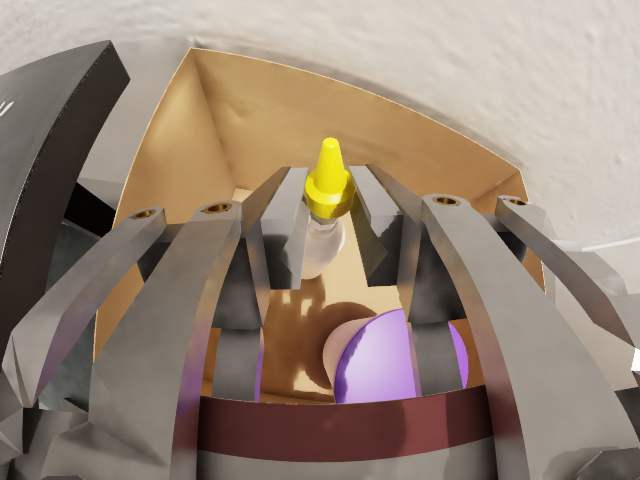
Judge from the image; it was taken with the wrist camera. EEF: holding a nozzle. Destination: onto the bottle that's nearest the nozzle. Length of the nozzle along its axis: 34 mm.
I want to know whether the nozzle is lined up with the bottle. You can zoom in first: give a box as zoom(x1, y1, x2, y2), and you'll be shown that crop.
zoom(260, 100, 410, 250)
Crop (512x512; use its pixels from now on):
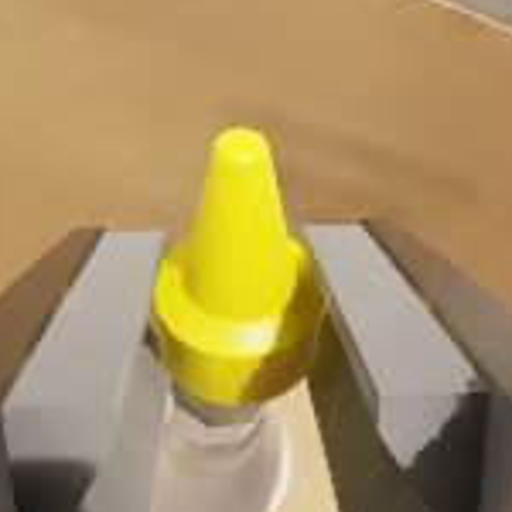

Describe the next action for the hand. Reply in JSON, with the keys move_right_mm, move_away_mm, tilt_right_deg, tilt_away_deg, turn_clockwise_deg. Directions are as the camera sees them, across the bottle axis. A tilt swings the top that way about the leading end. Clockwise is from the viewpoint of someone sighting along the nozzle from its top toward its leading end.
{"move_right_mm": -0.4, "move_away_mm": 0.3, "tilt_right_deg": 11, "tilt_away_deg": -8, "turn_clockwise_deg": 0}

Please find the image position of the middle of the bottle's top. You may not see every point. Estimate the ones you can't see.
(220, 377)

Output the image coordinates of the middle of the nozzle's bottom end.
(237, 341)

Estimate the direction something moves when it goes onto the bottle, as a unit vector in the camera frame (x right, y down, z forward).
[-0.12, 0.26, 0.96]

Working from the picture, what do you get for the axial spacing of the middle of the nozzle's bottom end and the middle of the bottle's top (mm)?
13.9 mm

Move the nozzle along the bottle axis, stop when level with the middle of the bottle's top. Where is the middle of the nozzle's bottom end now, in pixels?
(222, 380)

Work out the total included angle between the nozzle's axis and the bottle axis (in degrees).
14.0 degrees
